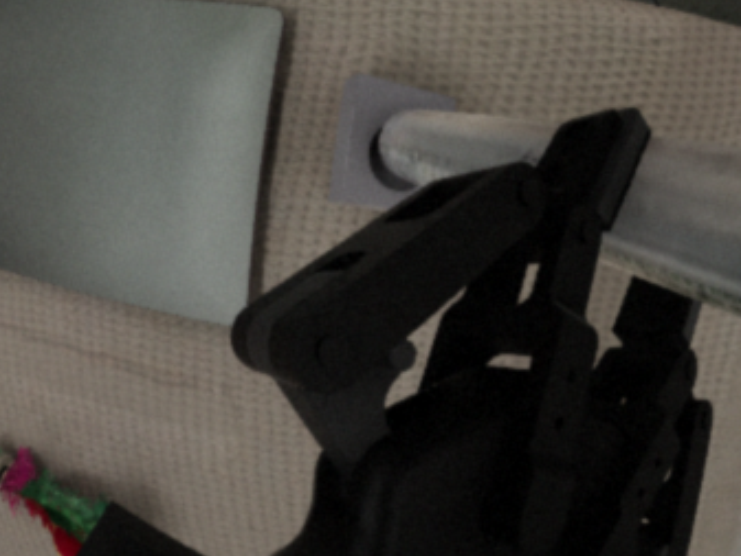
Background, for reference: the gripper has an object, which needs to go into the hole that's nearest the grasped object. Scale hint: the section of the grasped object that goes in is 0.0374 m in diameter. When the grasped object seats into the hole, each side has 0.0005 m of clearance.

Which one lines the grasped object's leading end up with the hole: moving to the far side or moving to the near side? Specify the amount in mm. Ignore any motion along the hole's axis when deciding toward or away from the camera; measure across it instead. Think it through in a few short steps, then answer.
Leading end at (410, 143), hole at (400, 156)
Gap along the axis ≈ 8.4 mm
Pushed straight in, it lands at (403, 145)
Its miss has a component of 5.8 px to the far side
Scale that way ≈ 1.61 px/mm
Offset = 5.8 / 1.61 = 3.6 mm
Answer: 3.6 mm to the near side
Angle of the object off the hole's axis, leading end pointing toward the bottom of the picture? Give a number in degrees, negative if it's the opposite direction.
-11
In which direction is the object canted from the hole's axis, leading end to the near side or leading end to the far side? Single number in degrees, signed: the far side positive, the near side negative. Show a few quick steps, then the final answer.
Leading end at (410, 143)
50 mm back along its center line: (448, 153)
If it were straight, that would be at (459, 128)
The difference has a component of 14.8 px to the near side
At about 1.82 px/mm, that's 14.8 / 1.82 = 8.1 mm
Its back end leans asin(8.1 / 50) = 9° that way, so its leading end points to the far side
Answer: 9
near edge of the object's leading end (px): (378, 151)
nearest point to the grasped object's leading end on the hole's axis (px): (407, 154)
